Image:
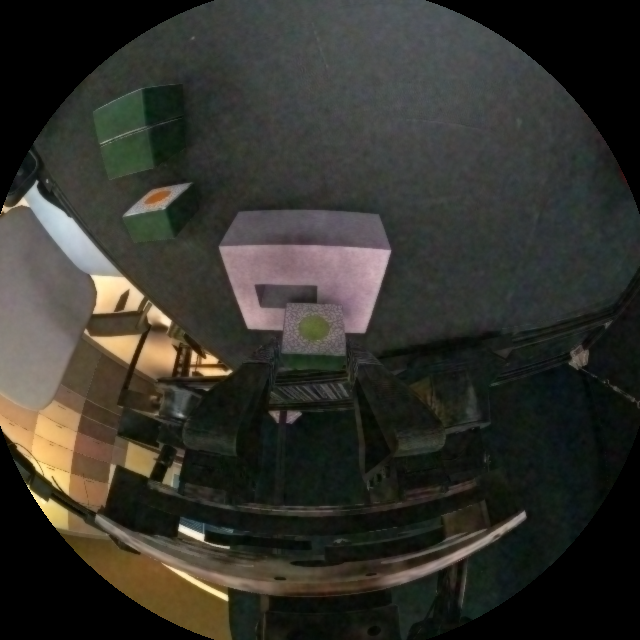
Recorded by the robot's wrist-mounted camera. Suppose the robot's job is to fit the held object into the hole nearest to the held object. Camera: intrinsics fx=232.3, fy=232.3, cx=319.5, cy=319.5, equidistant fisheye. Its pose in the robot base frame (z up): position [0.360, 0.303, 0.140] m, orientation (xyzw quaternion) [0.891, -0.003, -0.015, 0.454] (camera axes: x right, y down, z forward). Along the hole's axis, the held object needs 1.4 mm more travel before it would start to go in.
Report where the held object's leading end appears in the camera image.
(313, 312)
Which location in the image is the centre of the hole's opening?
(286, 297)
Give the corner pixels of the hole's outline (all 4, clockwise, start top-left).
(254, 283), (317, 285), (316, 309), (260, 307)
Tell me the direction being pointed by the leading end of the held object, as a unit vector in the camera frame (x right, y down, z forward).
[0.01, -0.81, 0.58]
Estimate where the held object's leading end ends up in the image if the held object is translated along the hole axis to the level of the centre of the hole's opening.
(314, 310)
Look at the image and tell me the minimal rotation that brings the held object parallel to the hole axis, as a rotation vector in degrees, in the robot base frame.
[0, -1, 0]
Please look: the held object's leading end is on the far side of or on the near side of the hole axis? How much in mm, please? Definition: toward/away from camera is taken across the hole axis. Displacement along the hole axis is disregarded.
Far side, 11 mm
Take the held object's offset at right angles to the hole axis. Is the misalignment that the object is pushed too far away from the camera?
Yes
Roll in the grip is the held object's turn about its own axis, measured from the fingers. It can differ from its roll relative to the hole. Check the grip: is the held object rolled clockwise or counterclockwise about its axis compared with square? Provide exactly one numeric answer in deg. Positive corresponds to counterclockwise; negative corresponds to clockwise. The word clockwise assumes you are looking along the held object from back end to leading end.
2
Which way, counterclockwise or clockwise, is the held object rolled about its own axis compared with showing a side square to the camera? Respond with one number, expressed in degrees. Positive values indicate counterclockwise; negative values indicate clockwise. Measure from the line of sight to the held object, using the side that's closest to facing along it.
-1
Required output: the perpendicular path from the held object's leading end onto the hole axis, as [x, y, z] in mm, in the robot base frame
[-17.2, 14.1, 0.0]
